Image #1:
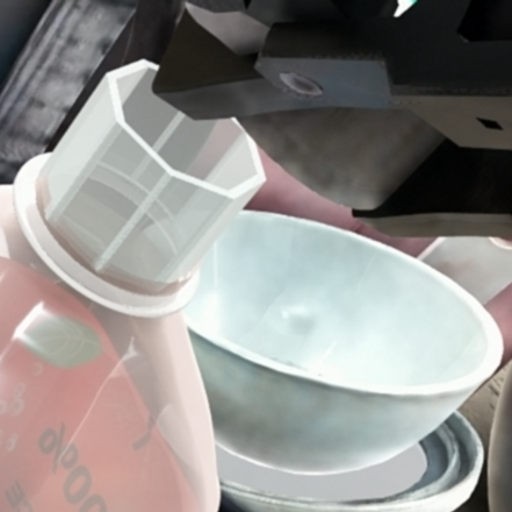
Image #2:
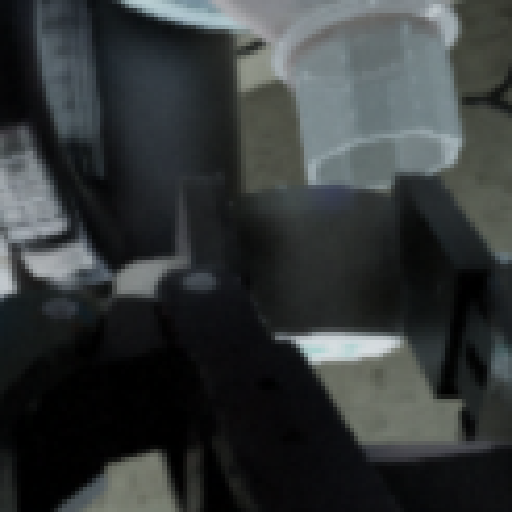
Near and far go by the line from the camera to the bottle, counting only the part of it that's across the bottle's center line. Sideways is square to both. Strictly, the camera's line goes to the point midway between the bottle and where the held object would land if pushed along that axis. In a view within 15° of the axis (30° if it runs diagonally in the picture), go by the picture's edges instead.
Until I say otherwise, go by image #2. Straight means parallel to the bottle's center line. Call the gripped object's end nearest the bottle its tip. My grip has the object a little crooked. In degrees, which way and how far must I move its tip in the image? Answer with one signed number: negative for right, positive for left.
4°

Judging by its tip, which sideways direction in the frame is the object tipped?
Right

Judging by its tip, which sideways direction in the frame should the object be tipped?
Left

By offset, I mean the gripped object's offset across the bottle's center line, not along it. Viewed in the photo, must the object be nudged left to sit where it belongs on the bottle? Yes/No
No

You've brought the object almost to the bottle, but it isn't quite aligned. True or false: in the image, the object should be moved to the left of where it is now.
False

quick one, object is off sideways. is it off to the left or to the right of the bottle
to the left
